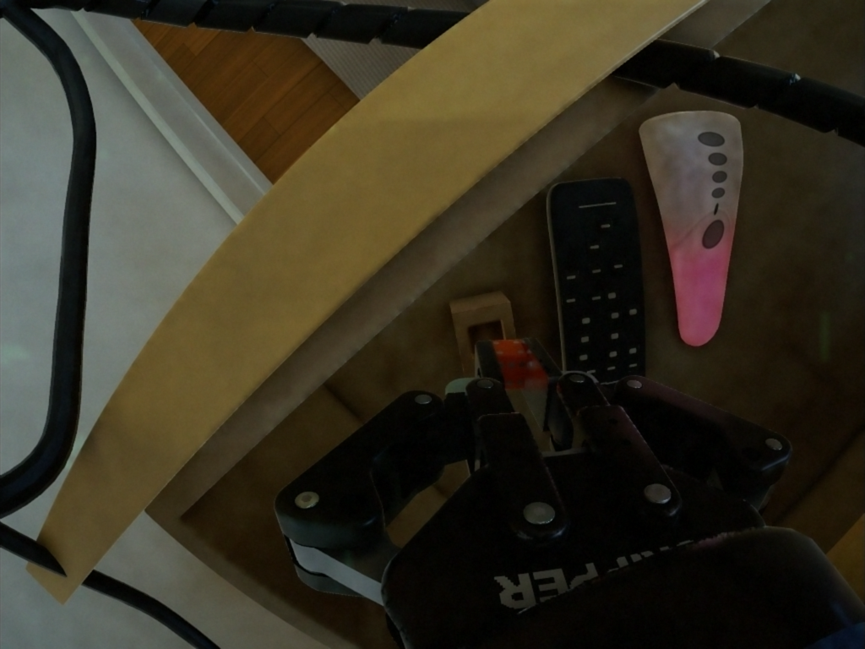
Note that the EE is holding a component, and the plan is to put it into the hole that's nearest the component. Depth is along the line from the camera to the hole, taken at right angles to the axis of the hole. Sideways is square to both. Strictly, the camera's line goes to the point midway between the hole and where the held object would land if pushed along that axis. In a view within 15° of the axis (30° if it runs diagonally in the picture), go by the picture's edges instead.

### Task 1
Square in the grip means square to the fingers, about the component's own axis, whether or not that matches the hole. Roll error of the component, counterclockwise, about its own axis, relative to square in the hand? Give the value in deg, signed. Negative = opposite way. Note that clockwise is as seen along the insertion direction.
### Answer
-1
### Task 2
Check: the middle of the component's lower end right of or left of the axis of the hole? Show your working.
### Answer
Leading end at [503, 355], hole at [487, 339]
Gap along the axis ≈ 26.6 mm
Pushed straight in, it lands at [494, 336]
Its miss has a component of 7.3 px right
Scale that way ≈ 2.1 px/mm
Offset = 7.3 / 2.1 = 3.5 mm
Answer: Right
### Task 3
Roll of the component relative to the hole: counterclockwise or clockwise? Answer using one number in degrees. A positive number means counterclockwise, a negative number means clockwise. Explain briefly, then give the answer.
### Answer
Across its leading end, its midline runs from [485, 355] to [521, 354]
Matched to the hole, that would run from [485, 358] to [521, 351]
So it's rolled about 11° clockwise
Answer: -11
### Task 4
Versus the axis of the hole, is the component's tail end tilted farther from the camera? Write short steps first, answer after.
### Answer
If it were straight, the component would be seen about 21° from end-on
It's seen about 31° from end-on
Its tail end leans 31 - 21 = 10° farther from the camera, so its leading end points closer to the camera
Answer: Yes
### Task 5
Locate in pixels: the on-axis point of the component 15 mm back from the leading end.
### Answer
[510, 373]
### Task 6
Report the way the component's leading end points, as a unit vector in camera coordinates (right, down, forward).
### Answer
[-0.04, -0.41, 0.91]
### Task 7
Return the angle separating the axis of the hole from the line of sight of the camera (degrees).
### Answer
19 degrees
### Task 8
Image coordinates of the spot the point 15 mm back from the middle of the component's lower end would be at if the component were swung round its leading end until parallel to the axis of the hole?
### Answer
[509, 367]
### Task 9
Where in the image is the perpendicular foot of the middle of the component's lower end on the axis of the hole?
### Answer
[495, 358]
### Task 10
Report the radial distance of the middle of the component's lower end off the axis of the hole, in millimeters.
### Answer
3.5 mm
